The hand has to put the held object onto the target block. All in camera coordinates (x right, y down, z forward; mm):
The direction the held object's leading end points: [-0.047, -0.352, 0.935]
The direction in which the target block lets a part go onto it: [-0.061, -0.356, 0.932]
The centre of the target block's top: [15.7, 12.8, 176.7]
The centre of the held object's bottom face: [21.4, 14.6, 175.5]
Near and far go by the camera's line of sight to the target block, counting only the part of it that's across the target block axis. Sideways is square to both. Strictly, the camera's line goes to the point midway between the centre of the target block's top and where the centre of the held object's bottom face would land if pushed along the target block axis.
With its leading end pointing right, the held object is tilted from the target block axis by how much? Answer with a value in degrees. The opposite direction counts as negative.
1

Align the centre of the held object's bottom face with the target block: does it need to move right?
no

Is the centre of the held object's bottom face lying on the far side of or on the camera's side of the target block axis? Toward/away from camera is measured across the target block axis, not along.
far side

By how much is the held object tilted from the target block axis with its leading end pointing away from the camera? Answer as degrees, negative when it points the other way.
1
